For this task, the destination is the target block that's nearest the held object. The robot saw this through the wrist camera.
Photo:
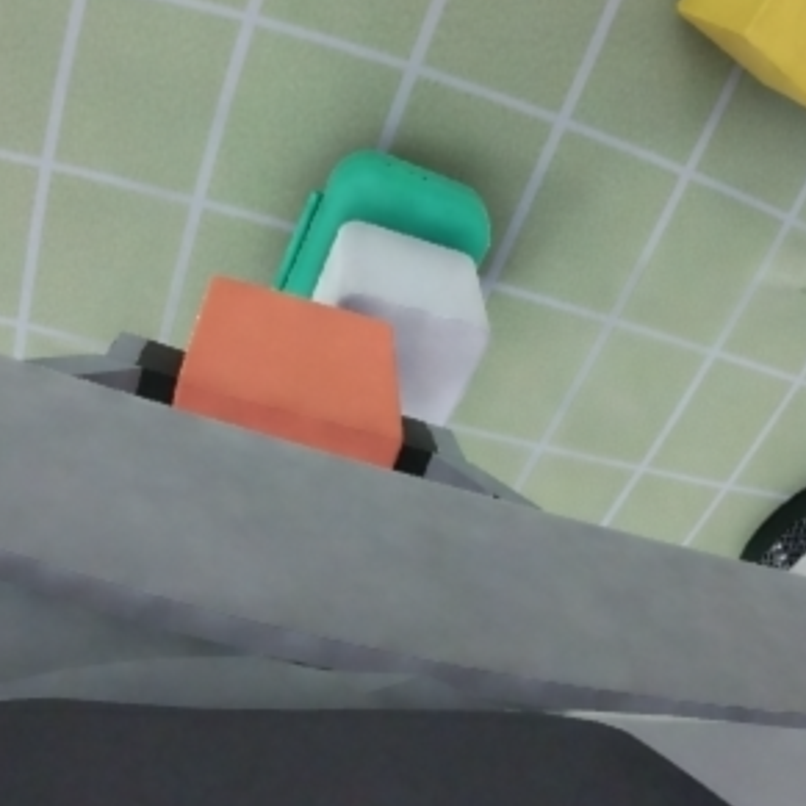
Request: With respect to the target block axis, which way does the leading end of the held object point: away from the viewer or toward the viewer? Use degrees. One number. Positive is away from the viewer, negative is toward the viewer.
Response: 1

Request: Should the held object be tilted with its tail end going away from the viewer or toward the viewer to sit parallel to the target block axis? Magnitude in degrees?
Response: 1° away

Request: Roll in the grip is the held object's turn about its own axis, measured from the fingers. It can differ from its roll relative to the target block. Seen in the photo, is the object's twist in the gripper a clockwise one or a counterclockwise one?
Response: It's a counterclockwise twist.

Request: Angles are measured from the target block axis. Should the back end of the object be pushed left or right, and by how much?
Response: Right, 5°

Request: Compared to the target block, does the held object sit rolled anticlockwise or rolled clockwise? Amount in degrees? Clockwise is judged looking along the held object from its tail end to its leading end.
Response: 4° anticlockwise

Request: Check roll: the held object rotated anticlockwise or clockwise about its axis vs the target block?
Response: anticlockwise

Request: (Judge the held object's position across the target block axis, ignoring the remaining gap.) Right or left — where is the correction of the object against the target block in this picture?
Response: Right

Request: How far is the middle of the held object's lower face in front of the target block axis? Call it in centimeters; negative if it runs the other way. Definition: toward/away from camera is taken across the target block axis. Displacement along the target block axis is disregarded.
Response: 0.58

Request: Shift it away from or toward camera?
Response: Away
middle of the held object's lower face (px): (282, 375)
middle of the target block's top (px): (390, 376)
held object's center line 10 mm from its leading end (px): (277, 405)
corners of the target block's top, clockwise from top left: (339, 285), (498, 331), (434, 453), (287, 418)
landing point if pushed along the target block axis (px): (282, 362)
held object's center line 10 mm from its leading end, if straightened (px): (282, 405)
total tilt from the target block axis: 6°
